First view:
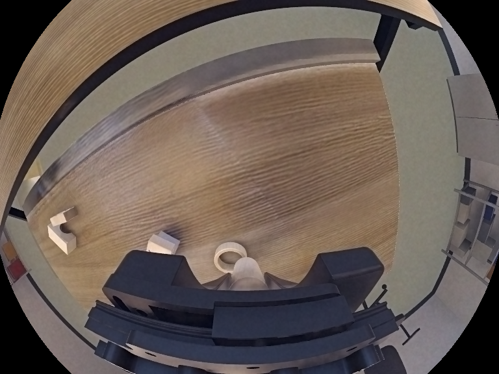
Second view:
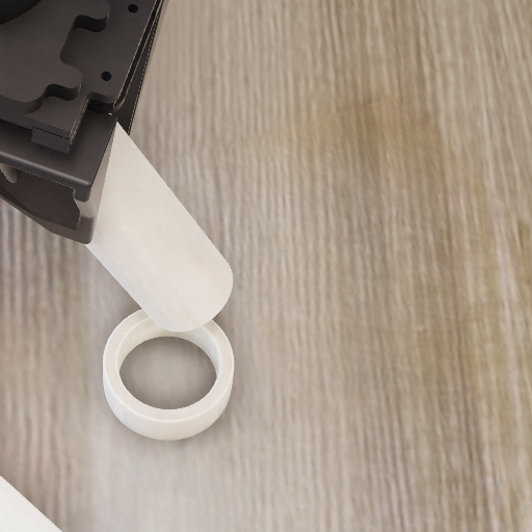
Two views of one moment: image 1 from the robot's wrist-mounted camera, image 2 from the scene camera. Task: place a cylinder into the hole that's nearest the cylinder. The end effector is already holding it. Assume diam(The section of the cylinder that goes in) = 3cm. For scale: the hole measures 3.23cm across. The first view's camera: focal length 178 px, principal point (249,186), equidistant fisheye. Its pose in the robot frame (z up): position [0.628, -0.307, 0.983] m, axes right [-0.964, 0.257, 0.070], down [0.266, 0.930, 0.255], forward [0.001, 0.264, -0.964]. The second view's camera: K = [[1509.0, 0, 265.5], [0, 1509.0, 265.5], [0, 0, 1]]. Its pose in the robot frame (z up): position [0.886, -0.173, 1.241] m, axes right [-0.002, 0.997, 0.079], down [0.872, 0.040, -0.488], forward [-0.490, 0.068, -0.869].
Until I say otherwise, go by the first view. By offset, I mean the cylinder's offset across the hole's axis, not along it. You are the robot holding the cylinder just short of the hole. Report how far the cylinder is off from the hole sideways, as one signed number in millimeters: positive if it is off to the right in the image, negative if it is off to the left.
+19.2 mm
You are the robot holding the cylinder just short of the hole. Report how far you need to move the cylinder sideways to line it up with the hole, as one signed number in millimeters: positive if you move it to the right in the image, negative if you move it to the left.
-19.2 mm
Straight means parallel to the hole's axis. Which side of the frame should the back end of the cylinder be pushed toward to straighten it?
Right
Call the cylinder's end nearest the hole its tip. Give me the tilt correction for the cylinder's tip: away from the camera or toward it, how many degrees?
Toward the camera, 28°
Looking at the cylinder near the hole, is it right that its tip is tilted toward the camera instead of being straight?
No
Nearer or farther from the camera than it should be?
farther
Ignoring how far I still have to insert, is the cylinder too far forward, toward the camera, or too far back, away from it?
It's too far back.
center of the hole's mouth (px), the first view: (230,261)
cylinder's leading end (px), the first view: (246,269)
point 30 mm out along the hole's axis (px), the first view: (230,277)
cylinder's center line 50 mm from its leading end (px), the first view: (247,280)
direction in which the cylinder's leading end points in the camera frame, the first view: [-0.03, 0.24, 0.97]
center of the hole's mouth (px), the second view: (168,361)
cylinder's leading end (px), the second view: (190,291)
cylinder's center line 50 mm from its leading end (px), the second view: (116,203)
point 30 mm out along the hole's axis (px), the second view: (170,318)
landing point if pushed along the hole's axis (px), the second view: (188,311)
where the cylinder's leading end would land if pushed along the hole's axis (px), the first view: (245,262)
